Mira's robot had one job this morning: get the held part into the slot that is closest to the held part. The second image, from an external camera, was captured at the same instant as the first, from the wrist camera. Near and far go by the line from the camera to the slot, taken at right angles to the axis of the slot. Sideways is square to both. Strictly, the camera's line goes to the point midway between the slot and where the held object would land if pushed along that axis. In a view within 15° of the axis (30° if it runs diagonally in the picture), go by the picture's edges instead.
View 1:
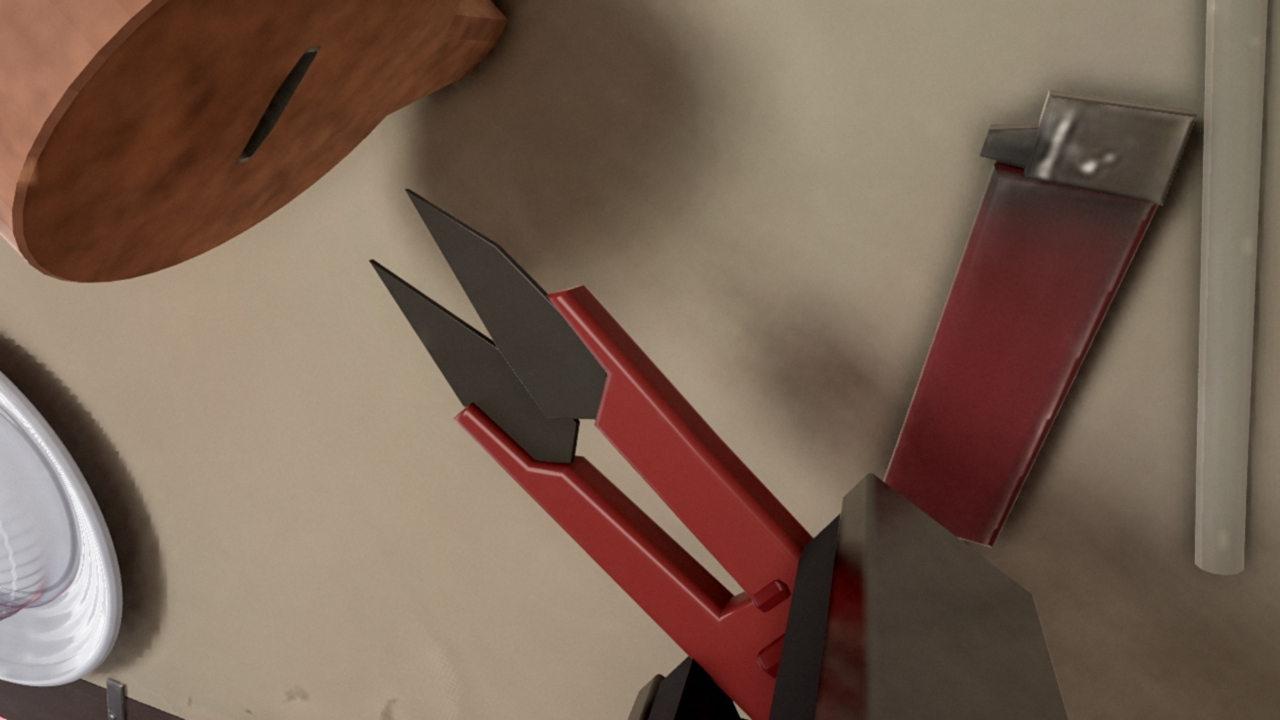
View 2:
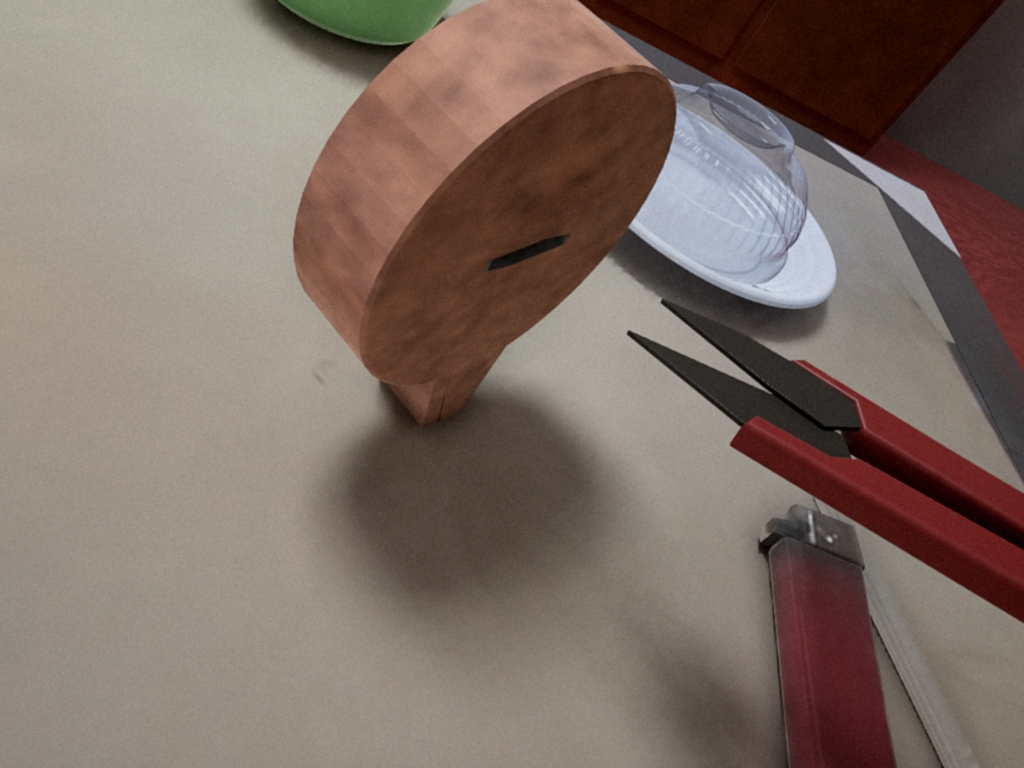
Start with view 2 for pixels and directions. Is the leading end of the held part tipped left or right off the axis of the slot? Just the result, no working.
left
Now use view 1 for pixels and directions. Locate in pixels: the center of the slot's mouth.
(276, 107)
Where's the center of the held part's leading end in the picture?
(388, 225)
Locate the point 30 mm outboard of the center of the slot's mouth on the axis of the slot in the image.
(436, 278)
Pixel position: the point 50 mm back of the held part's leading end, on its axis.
(666, 520)
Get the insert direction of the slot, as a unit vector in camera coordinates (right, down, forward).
[-0.68, -0.73, -0.07]
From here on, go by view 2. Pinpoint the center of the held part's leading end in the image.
(644, 315)
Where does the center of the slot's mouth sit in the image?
(529, 251)
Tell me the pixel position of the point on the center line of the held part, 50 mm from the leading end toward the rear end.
(946, 498)
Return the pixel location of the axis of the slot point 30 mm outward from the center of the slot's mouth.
(649, 377)
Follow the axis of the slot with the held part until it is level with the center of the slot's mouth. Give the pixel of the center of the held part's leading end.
(556, 225)
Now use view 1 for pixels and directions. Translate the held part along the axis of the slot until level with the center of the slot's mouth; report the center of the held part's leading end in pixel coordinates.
(262, 91)
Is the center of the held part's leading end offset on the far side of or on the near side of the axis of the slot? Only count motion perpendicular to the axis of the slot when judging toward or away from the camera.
near side
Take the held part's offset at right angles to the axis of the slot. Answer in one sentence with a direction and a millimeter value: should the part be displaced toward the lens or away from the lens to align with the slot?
It should be displaced 6.3 mm away from the lens.
